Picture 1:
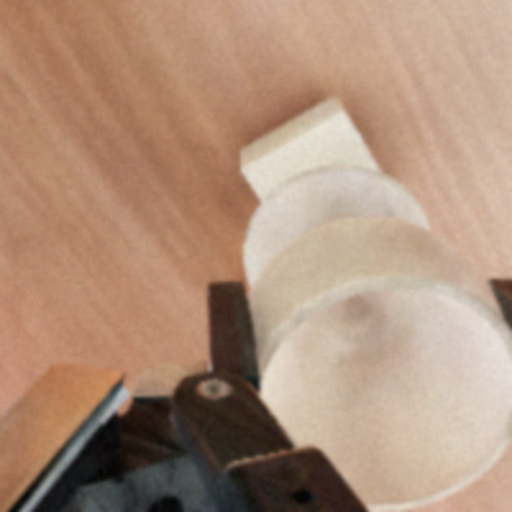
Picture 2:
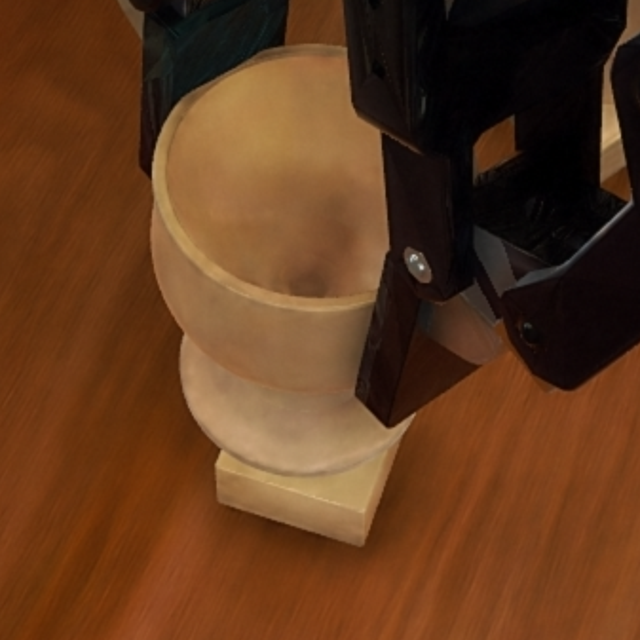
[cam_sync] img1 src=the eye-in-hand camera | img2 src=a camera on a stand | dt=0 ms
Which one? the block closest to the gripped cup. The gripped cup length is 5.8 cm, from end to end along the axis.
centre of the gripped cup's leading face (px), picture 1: [335, 248]
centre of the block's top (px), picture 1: [319, 187]
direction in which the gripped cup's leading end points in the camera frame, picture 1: [-0.03, -0.37, 0.93]
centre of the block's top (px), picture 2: [315, 422]
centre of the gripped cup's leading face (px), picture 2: [302, 371]
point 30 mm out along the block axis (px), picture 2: [319, 336]
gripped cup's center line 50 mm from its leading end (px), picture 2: [315, 201]
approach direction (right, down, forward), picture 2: [-0.03, 0.51, 0.86]
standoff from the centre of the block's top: 24.8 mm
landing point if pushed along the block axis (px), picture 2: [300, 440]
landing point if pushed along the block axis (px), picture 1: [323, 204]

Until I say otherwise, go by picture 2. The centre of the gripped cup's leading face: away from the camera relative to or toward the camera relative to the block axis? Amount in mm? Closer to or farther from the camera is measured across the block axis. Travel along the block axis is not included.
toward, 3.9 mm

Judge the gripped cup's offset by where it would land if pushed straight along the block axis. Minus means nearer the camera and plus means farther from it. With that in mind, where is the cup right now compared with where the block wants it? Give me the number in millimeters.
-3.9 mm

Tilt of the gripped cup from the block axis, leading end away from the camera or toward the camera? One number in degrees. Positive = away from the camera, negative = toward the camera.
1

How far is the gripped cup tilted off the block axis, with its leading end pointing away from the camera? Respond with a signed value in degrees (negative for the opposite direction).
1

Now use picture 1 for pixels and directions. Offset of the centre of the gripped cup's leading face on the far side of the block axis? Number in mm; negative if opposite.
4.6

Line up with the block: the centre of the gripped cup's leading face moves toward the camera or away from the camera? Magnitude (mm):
toward, 4.6 mm
